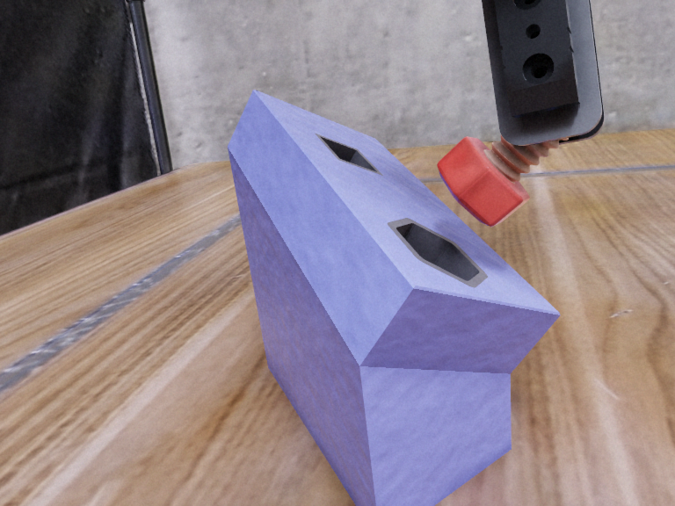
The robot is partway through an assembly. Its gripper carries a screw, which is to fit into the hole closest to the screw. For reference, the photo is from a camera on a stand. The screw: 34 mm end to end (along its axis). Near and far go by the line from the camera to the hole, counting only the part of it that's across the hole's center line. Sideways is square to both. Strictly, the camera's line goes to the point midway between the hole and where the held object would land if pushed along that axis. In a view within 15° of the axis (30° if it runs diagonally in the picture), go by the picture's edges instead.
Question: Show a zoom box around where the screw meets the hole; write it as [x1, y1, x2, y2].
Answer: [340, 100, 620, 380]
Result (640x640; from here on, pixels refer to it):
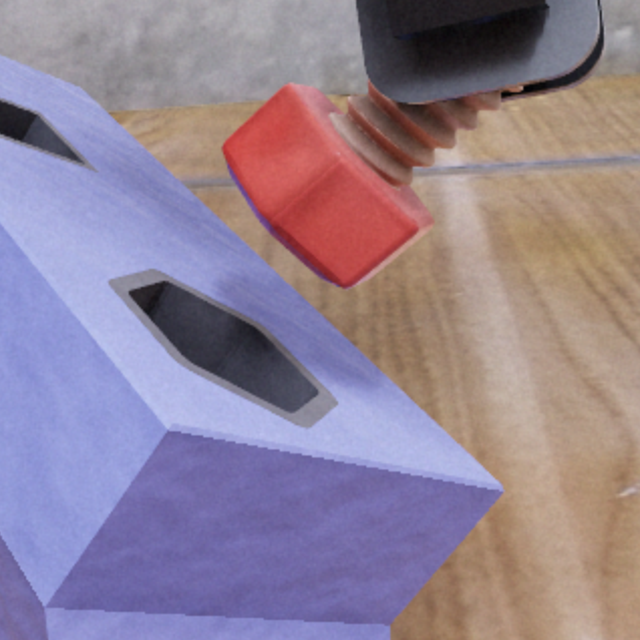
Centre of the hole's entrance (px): (225, 342)
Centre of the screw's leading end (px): (286, 222)
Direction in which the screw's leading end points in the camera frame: [-0.65, 0.62, 0.45]
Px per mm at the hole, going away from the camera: 2.5
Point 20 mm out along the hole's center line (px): (323, 200)
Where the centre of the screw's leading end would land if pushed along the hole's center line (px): (221, 316)
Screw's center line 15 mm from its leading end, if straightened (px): (360, 114)
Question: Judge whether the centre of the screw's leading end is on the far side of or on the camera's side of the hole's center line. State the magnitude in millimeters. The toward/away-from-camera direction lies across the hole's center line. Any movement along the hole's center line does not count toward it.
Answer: Far side, 8.5 mm
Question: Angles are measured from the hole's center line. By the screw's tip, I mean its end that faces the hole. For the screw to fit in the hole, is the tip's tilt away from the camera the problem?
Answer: Yes
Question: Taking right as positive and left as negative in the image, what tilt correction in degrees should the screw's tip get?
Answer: 14°
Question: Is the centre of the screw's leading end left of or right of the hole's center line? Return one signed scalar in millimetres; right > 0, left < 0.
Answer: -2.1
